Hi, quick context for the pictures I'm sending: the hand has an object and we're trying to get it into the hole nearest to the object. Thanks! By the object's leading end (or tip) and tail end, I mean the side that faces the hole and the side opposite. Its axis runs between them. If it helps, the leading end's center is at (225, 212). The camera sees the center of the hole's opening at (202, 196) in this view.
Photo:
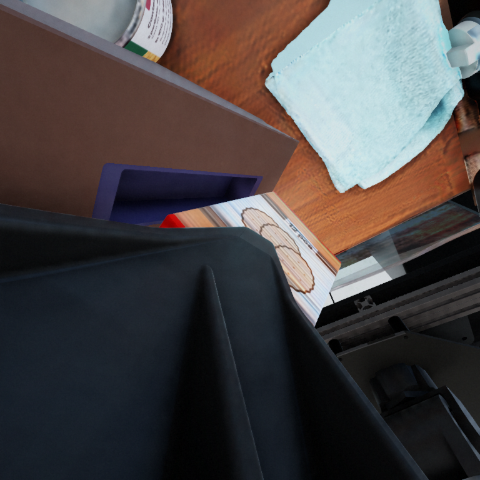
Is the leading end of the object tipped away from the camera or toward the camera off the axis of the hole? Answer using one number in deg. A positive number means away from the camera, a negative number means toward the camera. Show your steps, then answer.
If it were straight, the object would be seen about 64° from end-on
It's seen about 75° from end-on
Its tail end leans 75 - 64 = 11° away from the camera, so its leading end points toward the camera
So: -11
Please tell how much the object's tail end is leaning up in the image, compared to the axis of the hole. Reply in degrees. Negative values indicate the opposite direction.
-11
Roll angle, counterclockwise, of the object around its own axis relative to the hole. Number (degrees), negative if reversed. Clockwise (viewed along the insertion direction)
1
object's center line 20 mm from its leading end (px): (259, 251)
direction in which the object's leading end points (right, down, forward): [-0.65, -0.74, 0.15]
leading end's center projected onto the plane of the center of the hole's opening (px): (203, 196)
